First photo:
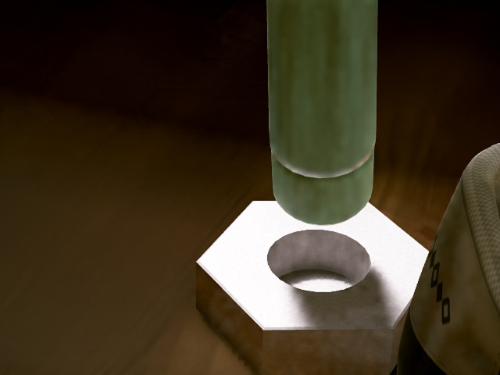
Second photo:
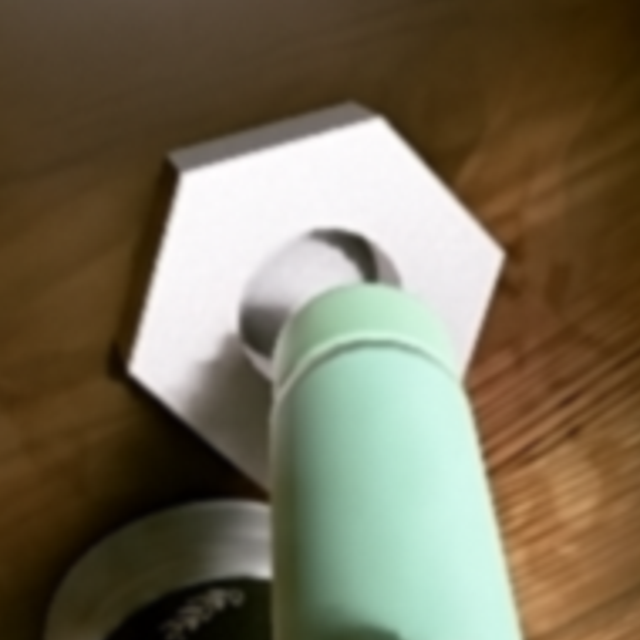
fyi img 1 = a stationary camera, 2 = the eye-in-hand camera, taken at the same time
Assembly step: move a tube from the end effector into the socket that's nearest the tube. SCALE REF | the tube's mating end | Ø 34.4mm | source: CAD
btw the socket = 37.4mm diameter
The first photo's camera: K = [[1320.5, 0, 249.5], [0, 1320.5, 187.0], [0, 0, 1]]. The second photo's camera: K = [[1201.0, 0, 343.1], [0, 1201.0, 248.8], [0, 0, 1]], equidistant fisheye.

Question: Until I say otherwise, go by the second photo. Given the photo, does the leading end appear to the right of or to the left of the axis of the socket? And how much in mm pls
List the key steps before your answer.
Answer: Leading end at (362, 359), socket at (322, 312)
Gap along the axis ≈ 30.3 mm
Pushed straight in, it lands at (321, 311)
Its miss has a component of 1.4 px left
Scale that way ≈ 4.45 px/mm
Offset = 1.4 / 4.45 = 0.3 mm
=> Left, 0.3 mm
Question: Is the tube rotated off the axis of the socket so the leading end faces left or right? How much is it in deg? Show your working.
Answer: Leading end at (362, 359)
50 mm back along its center line: (380, 505)
If it were straight, that would be at (456, 468)
The difference has a component of 72.9 px left
At about 6.03 px/mm, that's 72.9 / 6.03 = 12.1 mm
Its back end leans asin(12.1 / 50) = 14° that way, so its leading end points right
=> Right, 14 degrees
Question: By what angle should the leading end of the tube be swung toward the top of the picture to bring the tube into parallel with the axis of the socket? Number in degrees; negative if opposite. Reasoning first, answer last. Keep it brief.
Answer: Leading end at (362, 359)
50 mm back along its center line: (380, 505)
If it were straight, that would be at (456, 468)
The difference has a component of 31.5 px toward the bottom of the picture
At about 5.6 px/mm, that's 31.5 / 5.6 = 5.6 mm
Its back end leans asin(5.6 / 50) = 6° that way, so its leading end points toward the top of the picture
=> -6
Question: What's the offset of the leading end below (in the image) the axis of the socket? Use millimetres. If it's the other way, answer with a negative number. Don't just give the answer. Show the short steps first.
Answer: Leading end at (362, 359), socket at (322, 312)
Gap along the axis ≈ 30.3 mm
Pushed straight in, it lands at (321, 311)
Its miss has a component of 1.2 px toward the top of the picture
Scale that way ≈ 4.35 px/mm
Offset = 1.2 / 4.35 = 0.3 mm
=> -0.3
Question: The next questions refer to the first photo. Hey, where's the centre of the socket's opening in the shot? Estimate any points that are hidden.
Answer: (318, 259)
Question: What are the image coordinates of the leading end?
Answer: (322, 190)
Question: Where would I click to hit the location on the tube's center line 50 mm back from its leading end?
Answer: (322, 87)
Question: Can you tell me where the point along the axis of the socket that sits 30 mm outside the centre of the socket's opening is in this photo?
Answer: (323, 190)
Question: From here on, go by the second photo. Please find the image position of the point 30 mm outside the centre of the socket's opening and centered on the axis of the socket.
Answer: (363, 359)
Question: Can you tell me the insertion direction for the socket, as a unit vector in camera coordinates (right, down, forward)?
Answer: [-0.28, -0.26, 0.92]
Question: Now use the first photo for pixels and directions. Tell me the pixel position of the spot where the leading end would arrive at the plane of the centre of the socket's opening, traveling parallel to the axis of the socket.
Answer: (317, 259)
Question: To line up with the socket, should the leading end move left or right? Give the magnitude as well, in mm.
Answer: Right, 0.4 mm
